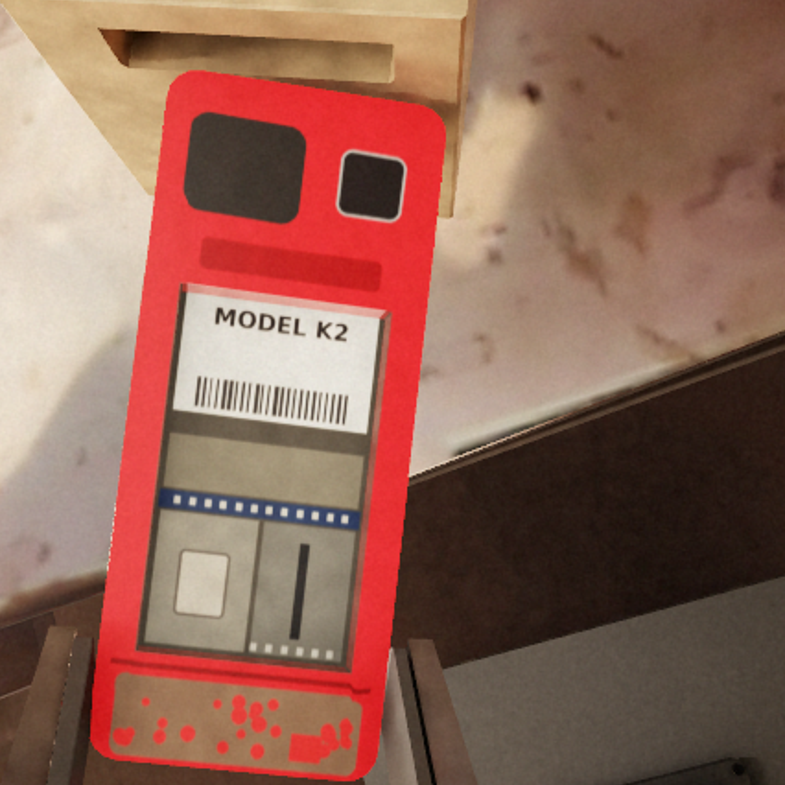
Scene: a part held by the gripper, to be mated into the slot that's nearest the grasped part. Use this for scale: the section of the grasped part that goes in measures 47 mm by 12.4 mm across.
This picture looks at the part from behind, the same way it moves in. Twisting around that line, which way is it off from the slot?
Clockwise.
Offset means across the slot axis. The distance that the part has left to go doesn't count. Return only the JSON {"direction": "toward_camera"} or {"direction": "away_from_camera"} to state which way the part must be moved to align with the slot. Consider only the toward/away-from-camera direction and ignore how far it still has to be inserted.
{"direction": "toward_camera"}
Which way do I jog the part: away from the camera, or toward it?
toward
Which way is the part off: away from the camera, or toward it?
away
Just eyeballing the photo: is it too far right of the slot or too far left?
It's too far right.
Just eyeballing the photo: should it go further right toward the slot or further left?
It should go further left.
